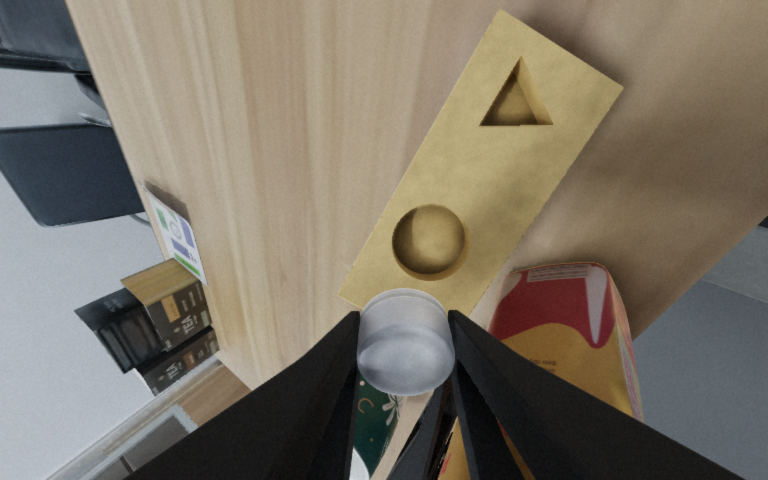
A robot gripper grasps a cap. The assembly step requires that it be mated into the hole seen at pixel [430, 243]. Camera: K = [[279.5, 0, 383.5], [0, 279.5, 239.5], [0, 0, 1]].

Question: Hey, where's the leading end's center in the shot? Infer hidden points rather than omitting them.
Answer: (403,325)
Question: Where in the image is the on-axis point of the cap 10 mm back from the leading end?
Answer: (404,347)
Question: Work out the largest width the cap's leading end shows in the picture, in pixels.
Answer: 89 px
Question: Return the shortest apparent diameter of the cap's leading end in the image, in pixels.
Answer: 70 px
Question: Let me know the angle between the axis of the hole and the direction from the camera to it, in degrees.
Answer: 13 degrees
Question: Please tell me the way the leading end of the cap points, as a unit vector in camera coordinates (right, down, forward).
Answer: [0.02, -0.40, 0.92]
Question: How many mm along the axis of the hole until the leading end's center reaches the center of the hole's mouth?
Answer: Hard to tell when looking along the axis: probably 27 to 40 mm. A look from the side would settle it.
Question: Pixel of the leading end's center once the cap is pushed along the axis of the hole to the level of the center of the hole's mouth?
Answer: (401,291)
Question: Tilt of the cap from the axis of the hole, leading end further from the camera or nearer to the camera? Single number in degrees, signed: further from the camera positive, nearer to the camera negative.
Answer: -13
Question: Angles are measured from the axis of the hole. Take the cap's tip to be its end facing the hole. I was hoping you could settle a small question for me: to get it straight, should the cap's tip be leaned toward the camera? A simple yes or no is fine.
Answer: No
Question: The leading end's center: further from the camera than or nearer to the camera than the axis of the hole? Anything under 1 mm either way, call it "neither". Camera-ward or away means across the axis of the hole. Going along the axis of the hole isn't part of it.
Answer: Further
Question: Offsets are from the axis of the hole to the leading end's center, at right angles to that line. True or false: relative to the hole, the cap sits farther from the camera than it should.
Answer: True
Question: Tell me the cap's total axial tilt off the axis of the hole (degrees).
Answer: 13 degrees
